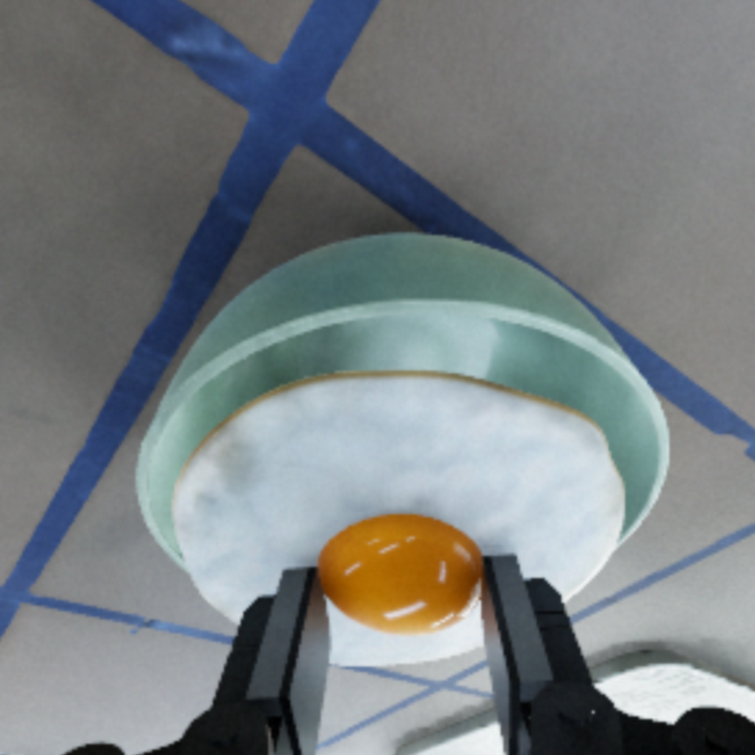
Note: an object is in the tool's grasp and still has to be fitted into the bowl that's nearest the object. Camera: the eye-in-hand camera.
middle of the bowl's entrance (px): (408, 516)
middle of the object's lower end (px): (404, 541)
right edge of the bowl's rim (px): (651, 494)
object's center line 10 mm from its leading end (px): (406, 579)
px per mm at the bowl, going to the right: 4.3
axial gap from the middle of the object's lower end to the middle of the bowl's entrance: 11.1 mm
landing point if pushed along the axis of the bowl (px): (400, 500)
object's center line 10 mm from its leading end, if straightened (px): (407, 582)
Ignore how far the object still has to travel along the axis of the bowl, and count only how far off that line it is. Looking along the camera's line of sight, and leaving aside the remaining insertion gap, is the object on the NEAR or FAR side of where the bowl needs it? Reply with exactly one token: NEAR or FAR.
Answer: NEAR
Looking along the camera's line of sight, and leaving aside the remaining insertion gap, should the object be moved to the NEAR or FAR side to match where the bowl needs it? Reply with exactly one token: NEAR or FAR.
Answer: FAR
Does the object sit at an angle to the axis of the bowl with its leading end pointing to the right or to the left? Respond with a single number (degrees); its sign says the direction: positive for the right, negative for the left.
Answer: 1
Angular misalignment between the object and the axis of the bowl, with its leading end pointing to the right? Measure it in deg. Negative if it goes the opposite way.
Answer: 1
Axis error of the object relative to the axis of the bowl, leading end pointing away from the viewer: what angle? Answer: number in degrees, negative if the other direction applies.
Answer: 6
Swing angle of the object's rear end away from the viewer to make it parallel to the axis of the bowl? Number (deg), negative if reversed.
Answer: 6
